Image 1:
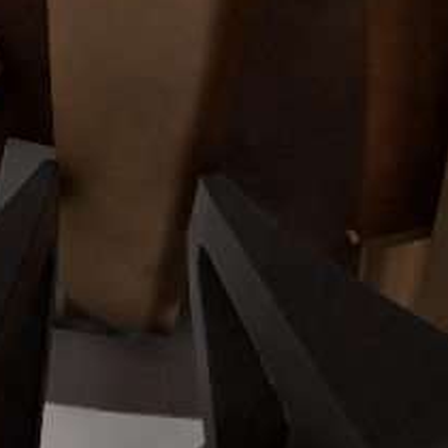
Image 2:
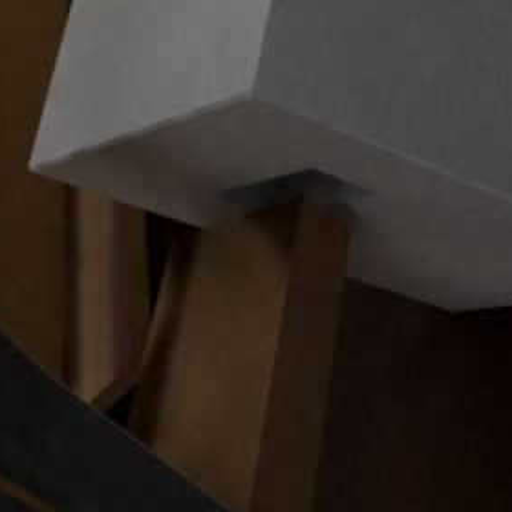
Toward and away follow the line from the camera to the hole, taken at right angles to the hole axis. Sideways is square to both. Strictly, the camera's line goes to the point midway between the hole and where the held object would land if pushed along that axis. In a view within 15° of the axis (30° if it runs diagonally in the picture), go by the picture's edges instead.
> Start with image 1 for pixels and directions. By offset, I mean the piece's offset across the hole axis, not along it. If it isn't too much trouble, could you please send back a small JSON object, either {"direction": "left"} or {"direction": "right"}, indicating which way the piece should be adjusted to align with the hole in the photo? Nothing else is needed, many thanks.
{"direction": "left"}

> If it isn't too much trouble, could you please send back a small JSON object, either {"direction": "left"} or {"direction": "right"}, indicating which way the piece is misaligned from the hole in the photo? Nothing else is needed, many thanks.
{"direction": "right"}

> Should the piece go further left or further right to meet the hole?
left

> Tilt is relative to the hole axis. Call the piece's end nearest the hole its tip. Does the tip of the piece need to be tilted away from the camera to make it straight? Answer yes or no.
no

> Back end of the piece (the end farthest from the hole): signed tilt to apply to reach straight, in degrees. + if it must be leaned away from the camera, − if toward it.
14°

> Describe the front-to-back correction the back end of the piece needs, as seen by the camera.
Leaning away from the camera

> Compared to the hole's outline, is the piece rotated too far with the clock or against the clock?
with

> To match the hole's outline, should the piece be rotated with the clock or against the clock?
against

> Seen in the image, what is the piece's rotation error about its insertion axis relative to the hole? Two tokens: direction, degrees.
clockwise 11

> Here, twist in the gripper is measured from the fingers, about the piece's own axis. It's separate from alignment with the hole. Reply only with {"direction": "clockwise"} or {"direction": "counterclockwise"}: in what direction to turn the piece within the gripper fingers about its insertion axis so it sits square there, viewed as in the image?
{"direction": "counterclockwise"}

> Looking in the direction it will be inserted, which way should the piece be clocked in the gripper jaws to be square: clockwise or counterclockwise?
Counterclockwise

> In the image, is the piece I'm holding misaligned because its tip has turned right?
Yes

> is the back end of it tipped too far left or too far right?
left
